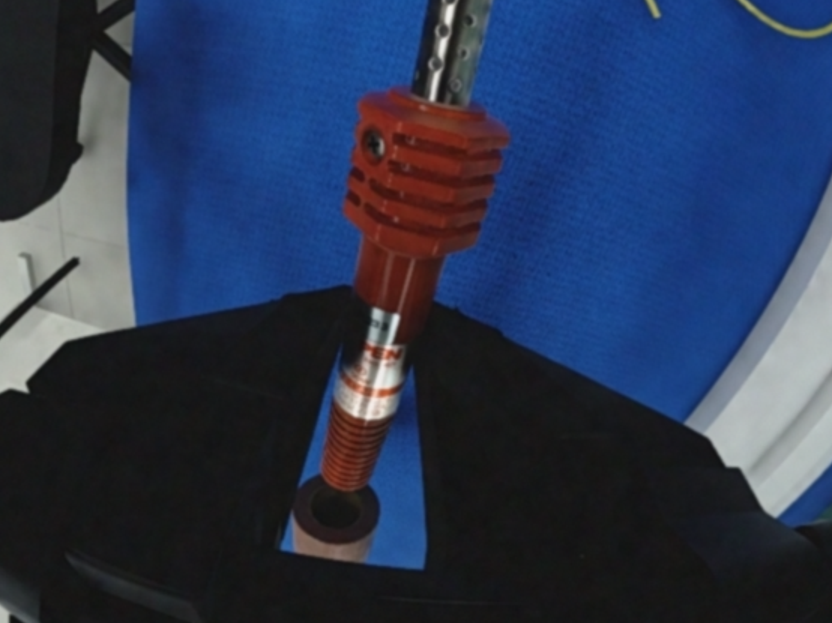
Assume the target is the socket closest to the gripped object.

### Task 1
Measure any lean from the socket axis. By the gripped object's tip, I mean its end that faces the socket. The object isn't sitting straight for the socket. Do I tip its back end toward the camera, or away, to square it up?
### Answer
Away
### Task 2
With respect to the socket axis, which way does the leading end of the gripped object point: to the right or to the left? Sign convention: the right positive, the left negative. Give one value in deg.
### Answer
-4
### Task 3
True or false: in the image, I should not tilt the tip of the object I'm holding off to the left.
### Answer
True
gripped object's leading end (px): (346, 468)
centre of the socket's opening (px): (336, 506)
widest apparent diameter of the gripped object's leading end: 52 px
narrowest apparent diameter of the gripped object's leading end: 44 px
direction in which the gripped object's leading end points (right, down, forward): [-0.13, 0.77, 0.62]
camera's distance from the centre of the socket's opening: 16.7 cm
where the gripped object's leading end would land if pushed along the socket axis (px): (341, 506)
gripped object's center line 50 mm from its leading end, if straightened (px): (360, 349)
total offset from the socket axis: 1.9 mm
